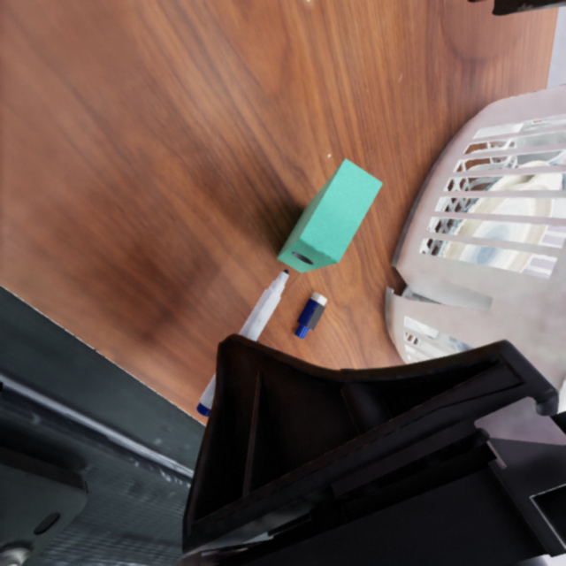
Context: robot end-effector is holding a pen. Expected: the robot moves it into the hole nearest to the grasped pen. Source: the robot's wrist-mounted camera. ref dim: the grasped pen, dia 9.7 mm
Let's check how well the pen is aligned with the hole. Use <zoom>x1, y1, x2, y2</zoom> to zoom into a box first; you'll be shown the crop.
<zoom>230, 230, 340, 340</zoom>
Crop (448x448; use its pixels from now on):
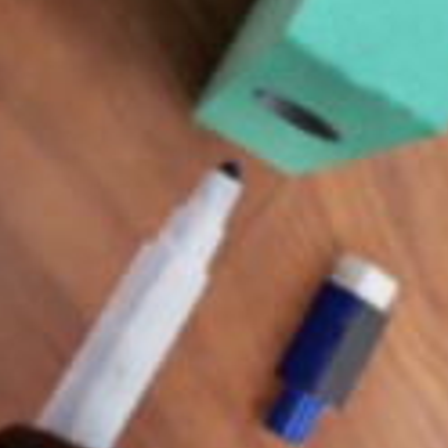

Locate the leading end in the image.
(234, 163)

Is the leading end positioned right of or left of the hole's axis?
Left

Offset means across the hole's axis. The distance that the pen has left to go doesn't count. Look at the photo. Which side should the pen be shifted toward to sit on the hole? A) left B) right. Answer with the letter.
B

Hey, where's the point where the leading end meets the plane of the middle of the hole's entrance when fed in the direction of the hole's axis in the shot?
(273, 94)

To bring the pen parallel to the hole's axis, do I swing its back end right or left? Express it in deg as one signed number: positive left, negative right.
-1

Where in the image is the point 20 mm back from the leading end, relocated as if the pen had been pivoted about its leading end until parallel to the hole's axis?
(159, 293)

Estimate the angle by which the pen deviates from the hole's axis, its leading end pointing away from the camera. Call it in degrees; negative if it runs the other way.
4

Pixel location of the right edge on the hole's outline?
(336, 139)

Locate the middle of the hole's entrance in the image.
(297, 116)

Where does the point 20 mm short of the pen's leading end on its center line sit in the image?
(158, 291)

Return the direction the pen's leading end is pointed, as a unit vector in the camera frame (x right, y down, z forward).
[0.50, -0.85, 0.16]

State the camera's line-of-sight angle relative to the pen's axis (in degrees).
78

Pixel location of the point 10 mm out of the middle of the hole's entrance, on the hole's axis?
(262, 178)

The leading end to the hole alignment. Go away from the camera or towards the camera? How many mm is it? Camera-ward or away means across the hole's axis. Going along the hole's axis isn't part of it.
Hard to tell from this view: somewhere between 4 mm towards and 7 mm away. A closer look or another angle would help.

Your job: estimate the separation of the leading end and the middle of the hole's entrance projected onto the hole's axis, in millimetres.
11
